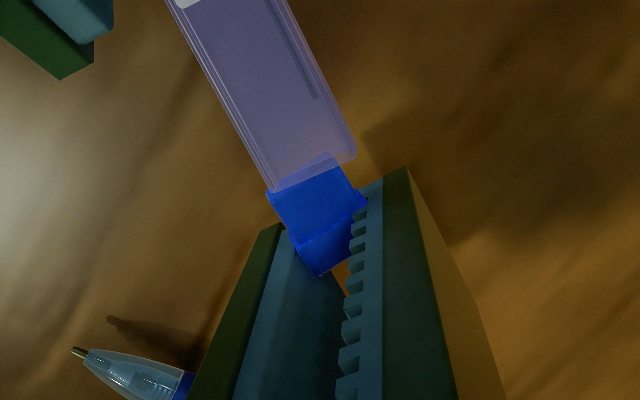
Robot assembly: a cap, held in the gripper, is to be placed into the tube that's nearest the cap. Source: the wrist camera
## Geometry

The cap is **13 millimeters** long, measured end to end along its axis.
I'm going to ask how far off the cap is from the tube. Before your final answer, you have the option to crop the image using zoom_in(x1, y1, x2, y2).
zoom_in(190, 120, 400, 330)
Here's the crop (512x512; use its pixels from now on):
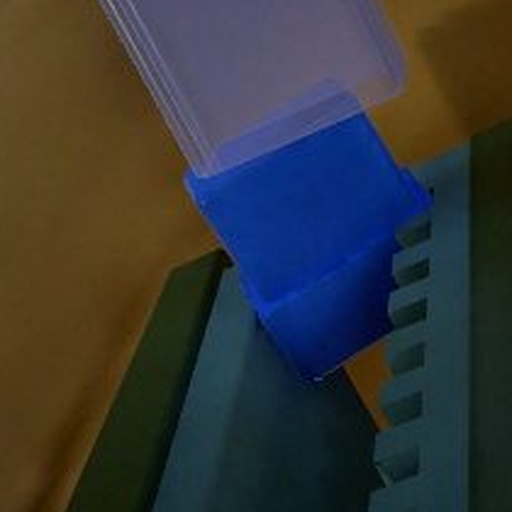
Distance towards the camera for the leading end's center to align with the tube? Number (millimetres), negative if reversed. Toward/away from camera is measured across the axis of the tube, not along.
3.8
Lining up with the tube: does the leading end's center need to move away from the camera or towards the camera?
towards
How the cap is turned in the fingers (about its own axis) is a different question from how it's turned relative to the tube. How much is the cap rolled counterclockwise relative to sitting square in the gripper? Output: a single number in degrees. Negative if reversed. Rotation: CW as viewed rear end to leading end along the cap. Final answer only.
-18
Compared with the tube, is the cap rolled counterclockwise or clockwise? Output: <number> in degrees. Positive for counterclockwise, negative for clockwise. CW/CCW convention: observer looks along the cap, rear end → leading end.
-18
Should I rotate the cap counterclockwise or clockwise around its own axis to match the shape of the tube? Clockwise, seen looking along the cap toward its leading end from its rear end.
counterclockwise
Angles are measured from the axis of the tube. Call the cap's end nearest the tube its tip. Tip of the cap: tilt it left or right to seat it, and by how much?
Right by 4°
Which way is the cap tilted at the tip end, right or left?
Left
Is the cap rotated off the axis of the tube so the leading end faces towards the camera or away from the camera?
towards
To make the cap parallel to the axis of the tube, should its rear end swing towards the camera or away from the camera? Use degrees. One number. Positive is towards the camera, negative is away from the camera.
13
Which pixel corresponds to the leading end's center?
x=265, y=134
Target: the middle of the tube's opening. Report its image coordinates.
x=304, y=120
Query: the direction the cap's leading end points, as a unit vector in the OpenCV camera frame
[-0.46, -0.71, -0.53]
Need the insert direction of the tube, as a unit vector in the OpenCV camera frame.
[-0.44, -0.84, -0.33]
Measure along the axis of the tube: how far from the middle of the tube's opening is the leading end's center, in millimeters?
0.9 mm
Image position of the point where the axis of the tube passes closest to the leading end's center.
x=312, y=135
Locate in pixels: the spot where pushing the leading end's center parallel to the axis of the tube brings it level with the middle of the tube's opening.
x=257, y=119
